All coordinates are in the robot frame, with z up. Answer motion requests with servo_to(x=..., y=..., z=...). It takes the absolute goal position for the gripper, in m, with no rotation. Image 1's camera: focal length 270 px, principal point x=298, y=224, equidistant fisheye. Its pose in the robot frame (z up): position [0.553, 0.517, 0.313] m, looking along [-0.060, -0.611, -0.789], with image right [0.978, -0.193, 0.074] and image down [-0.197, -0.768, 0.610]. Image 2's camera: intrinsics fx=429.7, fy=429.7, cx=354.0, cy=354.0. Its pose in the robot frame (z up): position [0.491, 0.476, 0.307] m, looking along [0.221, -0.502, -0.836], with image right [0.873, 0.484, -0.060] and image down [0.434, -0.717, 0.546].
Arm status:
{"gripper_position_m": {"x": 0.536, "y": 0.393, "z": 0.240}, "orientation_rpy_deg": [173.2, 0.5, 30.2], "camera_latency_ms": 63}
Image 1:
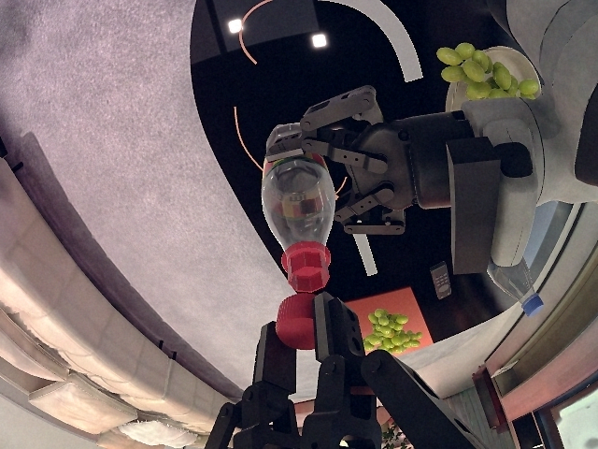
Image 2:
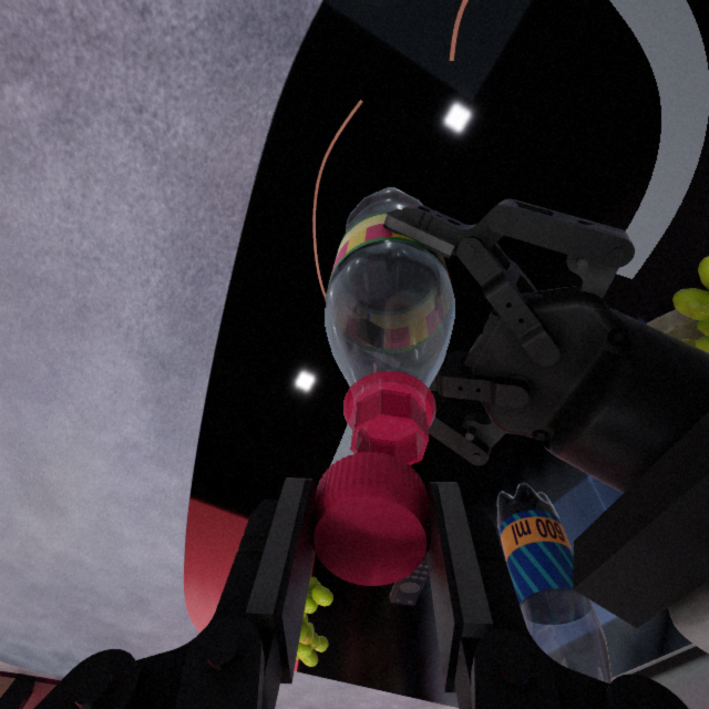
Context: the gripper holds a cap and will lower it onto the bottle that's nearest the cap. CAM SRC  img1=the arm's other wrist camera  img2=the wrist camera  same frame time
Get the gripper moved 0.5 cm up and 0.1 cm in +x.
servo_to(x=0.537, y=0.393, z=0.245)
